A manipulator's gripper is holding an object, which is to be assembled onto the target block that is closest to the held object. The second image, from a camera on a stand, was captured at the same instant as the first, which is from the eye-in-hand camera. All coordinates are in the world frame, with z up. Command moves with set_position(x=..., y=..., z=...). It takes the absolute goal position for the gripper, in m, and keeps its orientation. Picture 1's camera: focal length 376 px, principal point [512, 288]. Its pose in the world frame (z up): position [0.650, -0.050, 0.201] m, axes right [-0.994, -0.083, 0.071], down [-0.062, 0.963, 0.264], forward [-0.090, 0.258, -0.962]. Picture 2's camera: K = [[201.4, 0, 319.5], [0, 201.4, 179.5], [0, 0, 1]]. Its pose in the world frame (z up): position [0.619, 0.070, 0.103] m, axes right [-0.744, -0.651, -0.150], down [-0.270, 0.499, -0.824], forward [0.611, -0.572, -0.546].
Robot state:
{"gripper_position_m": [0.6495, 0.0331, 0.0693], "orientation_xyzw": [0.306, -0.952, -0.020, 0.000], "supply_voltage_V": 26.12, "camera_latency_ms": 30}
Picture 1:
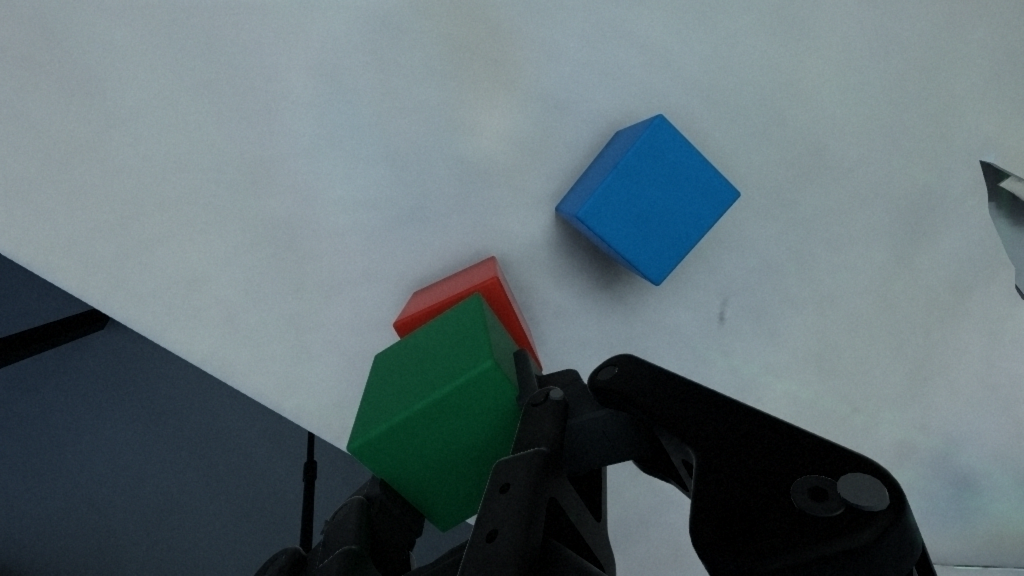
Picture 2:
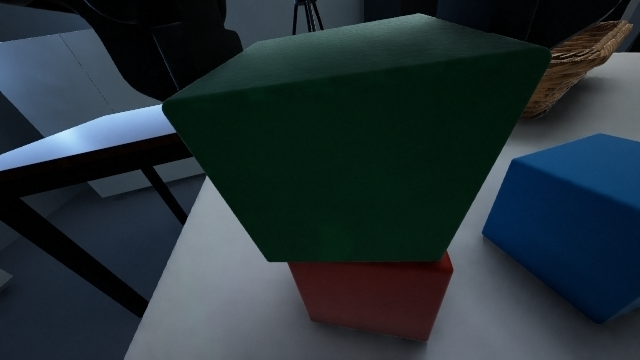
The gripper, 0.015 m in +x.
set_position(x=0.6645, y=0.0331, z=0.0693)
